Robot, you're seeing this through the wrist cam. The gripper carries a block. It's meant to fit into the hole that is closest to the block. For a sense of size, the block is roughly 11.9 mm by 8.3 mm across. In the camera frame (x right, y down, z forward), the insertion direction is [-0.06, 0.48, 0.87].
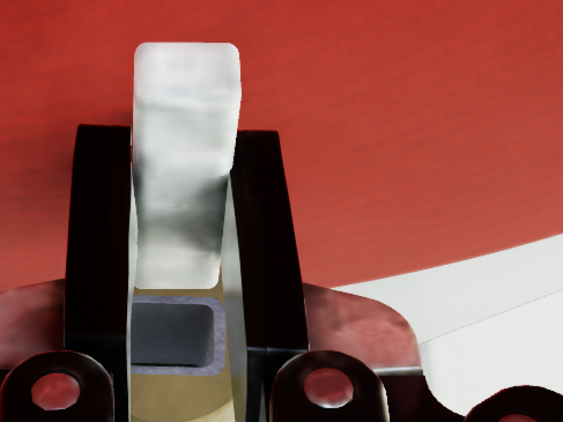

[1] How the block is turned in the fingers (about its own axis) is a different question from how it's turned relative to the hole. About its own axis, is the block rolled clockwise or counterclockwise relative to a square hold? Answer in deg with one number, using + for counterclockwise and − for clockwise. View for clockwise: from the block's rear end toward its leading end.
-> +1

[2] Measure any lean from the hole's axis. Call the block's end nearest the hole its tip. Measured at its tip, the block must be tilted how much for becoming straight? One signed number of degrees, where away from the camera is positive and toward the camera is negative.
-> +5°

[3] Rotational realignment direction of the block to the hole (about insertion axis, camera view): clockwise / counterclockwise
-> clockwise

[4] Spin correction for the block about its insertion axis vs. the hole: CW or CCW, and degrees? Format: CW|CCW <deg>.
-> CW 2

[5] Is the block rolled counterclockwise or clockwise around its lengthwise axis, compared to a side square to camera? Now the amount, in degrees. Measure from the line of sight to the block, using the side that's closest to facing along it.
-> Counterclockwise, 5°

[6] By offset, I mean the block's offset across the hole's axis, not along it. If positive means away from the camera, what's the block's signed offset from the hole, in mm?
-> +3.2 mm

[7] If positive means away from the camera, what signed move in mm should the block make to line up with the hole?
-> -3.2 mm

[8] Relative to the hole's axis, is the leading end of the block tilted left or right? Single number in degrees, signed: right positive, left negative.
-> +1
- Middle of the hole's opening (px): [168, 334]
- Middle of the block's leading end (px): [174, 265]
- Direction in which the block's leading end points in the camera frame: [-0.05, 0.55, 0.83]
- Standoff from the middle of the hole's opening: 18.6 mm
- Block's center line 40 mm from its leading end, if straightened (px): [188, 129]
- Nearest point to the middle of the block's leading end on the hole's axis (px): [173, 287]
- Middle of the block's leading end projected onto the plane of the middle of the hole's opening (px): [169, 314]
